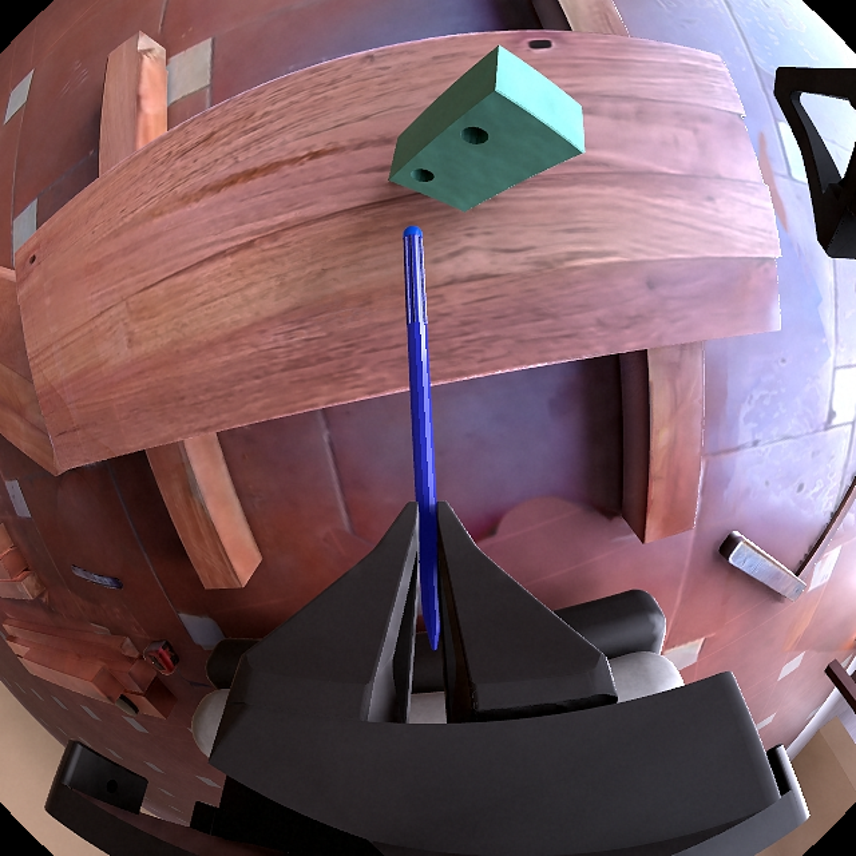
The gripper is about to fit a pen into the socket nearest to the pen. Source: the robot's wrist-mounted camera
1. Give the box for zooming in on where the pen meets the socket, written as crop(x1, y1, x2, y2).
crop(320, 90, 550, 320)
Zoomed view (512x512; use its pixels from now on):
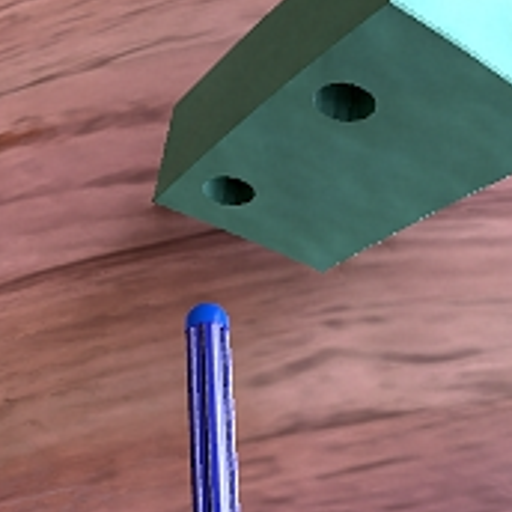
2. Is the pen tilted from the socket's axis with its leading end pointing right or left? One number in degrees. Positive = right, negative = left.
-10
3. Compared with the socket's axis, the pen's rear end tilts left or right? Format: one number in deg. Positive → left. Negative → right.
-10
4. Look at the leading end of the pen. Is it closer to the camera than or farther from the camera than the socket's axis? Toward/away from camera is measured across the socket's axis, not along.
closer
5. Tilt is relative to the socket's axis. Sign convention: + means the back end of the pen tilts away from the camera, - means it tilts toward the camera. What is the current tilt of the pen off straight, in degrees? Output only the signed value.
-7
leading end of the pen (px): (206, 311)
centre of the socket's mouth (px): (228, 191)
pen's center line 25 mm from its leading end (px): (212, 449)
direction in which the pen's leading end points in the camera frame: [-0.05, -1.00, 0.08]
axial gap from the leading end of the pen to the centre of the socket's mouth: 29.8 mm
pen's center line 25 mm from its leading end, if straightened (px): (183, 455)
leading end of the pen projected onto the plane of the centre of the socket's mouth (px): (231, 167)
